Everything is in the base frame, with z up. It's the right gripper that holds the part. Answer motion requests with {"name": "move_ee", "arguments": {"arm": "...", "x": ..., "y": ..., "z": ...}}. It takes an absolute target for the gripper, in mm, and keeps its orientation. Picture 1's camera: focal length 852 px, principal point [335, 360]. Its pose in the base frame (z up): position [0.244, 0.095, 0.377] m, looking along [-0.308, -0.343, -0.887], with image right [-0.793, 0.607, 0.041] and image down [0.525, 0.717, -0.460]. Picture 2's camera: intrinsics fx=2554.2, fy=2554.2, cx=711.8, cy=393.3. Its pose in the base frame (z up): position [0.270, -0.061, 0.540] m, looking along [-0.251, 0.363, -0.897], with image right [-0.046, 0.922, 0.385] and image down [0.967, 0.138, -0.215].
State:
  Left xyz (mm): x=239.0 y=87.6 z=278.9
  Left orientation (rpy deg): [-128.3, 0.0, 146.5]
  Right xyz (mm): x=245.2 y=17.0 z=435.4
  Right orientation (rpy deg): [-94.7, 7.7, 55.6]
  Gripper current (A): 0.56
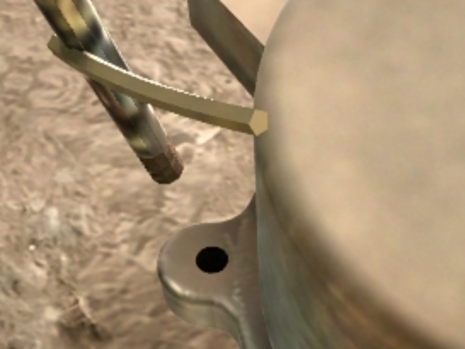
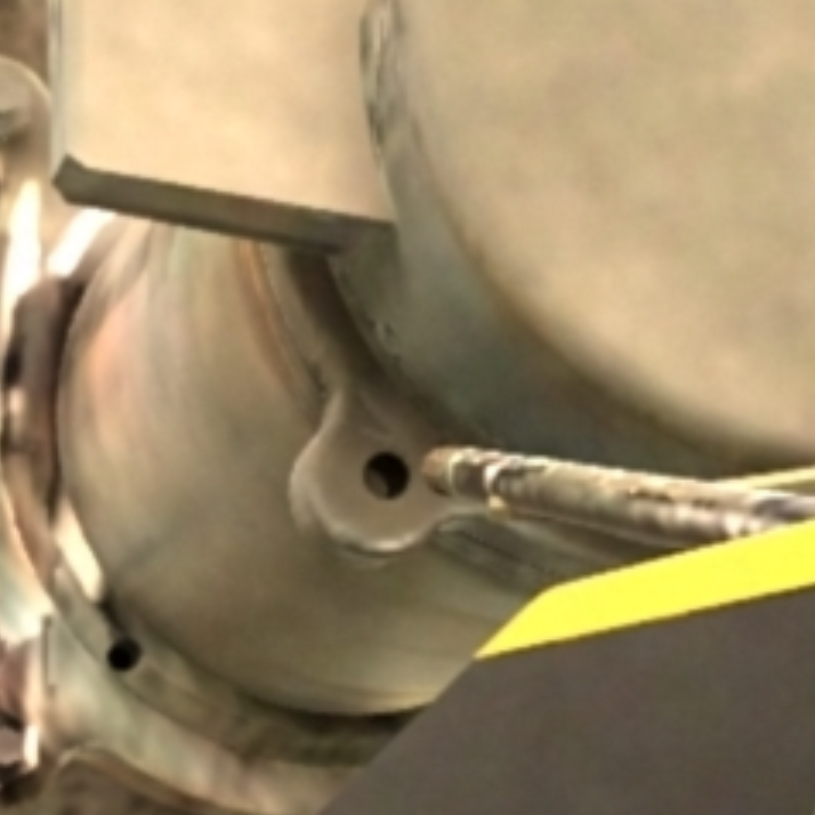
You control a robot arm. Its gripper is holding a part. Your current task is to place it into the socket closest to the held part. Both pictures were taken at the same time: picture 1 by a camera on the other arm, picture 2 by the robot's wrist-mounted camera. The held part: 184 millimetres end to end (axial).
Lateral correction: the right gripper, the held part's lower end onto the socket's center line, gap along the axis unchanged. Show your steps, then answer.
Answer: Now at x=245.2 y=17.0 z=435.4
Move by x=-4.7 y=0.6 z=0.0
x: 245.2 - 4.7 = 240.5
y: 17.0 + 0.6 = 17.6
z: 435.4 + 0.0 = 435.4
Final answer: {"name": "move_ee", "arguments": {"arm": "right", "x": 240.5, "y": 17.6, "z": 435.4}}
